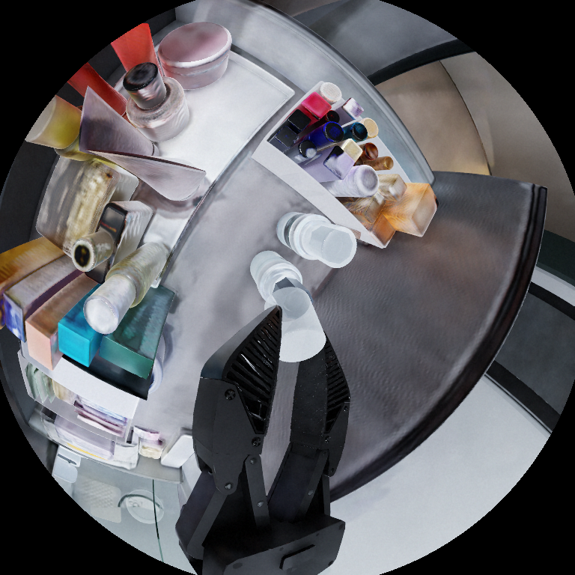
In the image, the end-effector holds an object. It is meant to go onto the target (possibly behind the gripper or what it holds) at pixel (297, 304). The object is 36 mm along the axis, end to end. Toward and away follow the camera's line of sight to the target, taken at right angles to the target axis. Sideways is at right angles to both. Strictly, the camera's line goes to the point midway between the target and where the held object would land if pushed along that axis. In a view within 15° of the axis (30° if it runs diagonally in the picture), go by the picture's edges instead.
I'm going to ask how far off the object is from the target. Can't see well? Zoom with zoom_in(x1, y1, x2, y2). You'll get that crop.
zoom_in(200, 260, 330, 390)
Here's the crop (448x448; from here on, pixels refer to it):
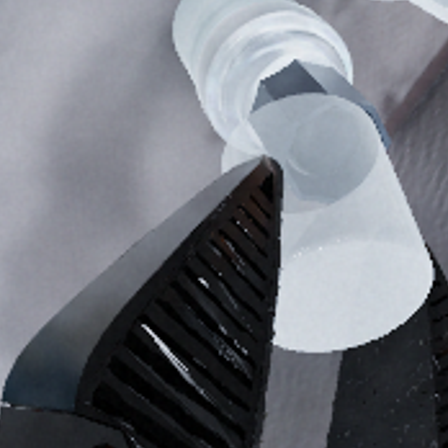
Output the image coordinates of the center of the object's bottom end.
(301, 157)
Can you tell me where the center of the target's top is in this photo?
(335, 153)
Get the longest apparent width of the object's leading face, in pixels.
159
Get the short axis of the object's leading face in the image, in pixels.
116
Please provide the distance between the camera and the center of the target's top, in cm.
15.6 cm
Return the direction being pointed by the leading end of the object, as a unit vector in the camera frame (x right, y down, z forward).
[-0.19, -0.60, 0.78]
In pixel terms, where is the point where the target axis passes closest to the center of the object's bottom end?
(352, 174)
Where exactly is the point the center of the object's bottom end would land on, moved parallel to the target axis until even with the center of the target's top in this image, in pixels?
(286, 137)
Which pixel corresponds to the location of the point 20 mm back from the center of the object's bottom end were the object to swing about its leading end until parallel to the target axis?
(339, 210)
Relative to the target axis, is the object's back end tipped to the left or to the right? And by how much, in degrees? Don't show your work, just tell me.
13.8° left
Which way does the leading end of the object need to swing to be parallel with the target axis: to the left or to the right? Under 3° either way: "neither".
left
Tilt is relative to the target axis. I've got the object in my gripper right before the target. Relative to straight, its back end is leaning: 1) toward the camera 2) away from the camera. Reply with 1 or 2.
2
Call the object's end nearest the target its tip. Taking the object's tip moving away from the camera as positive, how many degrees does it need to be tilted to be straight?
6.8°
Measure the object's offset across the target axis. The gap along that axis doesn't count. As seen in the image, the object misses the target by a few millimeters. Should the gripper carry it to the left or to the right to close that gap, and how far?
To the right, 6.1 mm
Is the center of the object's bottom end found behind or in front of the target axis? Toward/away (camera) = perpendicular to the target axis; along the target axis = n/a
in front
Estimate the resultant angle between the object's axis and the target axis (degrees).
15.4
